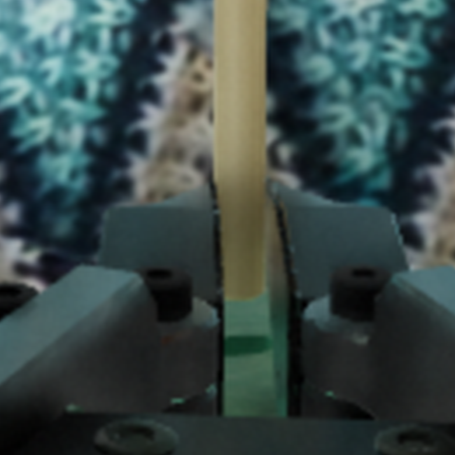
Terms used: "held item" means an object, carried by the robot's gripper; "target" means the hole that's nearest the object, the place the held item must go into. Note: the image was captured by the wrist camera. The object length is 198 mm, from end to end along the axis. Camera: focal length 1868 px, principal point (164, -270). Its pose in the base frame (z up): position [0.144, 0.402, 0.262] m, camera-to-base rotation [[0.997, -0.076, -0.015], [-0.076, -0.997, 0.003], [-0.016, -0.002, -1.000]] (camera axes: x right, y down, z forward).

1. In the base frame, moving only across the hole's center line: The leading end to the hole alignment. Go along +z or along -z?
+z

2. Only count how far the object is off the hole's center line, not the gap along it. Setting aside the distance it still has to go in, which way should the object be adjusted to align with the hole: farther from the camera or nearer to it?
Nearer

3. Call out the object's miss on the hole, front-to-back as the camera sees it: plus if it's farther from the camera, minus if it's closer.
+3 mm

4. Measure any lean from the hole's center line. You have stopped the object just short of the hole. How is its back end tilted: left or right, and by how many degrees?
Right, 4.8°

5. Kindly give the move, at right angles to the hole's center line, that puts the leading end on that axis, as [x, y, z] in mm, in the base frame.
[0.0, 0.0, 3.2]

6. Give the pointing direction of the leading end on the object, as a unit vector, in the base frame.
[-0.08, -0.99, 0.06]

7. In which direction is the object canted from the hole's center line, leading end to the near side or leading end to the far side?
Near side

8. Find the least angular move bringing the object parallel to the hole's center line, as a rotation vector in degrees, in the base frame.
[3, 0, 5]

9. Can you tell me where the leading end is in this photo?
(238, 297)

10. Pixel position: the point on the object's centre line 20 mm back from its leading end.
(239, 127)

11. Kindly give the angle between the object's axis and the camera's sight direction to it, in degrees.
76.5

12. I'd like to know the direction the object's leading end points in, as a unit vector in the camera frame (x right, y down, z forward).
[-0.01, 1.00, -0.06]

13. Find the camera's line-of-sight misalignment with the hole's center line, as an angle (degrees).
71.8

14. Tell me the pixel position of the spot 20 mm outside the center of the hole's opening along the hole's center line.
(229, 175)

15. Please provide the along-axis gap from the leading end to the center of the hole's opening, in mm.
5

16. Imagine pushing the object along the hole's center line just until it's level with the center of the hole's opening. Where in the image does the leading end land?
(241, 336)

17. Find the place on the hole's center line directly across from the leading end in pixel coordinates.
(239, 305)

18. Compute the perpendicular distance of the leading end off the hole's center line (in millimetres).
3
